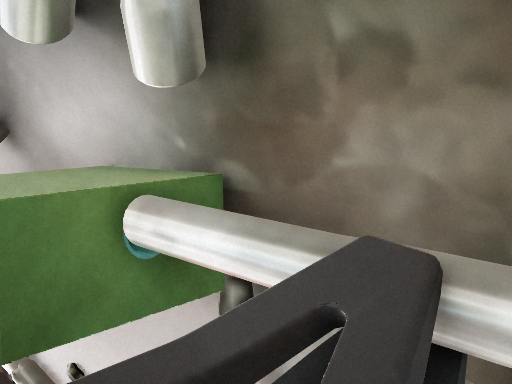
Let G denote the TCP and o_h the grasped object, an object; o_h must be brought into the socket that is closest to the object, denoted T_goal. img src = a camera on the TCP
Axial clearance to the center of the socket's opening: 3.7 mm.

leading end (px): (141, 219)
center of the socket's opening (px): (148, 227)
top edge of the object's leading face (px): (147, 194)
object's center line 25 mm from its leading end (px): (208, 237)
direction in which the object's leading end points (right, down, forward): [-0.70, -0.12, 0.70]
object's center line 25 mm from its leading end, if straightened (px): (218, 230)
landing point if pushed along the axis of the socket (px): (132, 218)

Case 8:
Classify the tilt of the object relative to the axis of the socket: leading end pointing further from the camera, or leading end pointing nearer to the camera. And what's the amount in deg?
6 degrees further

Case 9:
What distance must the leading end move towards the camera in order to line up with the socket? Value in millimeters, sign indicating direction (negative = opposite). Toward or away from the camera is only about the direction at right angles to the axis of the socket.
-5.8

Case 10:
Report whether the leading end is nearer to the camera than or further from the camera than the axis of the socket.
nearer

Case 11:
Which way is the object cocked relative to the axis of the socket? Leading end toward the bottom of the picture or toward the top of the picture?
up

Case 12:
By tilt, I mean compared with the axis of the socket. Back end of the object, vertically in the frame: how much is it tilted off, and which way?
4°, down

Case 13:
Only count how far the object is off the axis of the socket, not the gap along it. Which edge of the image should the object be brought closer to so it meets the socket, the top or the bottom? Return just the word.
bottom
